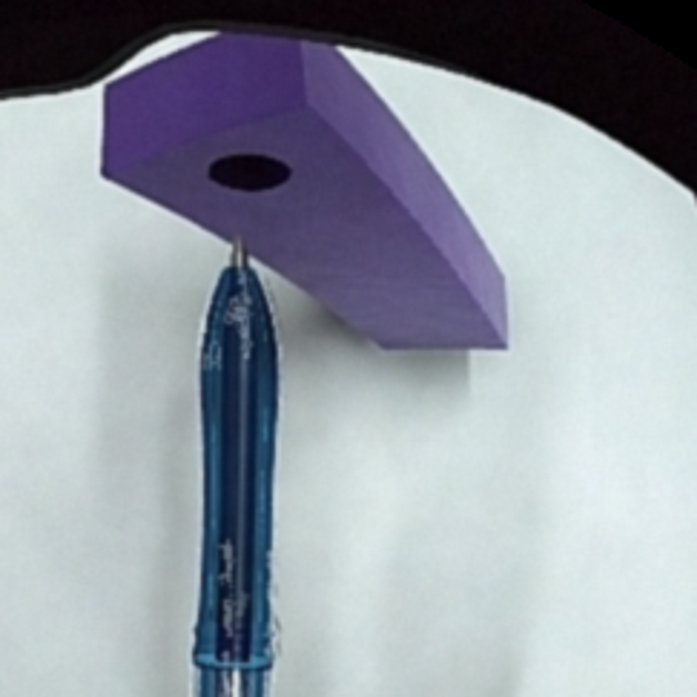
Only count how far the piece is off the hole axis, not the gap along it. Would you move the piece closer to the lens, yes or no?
No

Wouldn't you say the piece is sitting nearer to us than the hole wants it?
Yes

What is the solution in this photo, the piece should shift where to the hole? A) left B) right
B

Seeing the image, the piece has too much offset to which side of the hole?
The left

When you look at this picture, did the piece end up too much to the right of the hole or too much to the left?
left
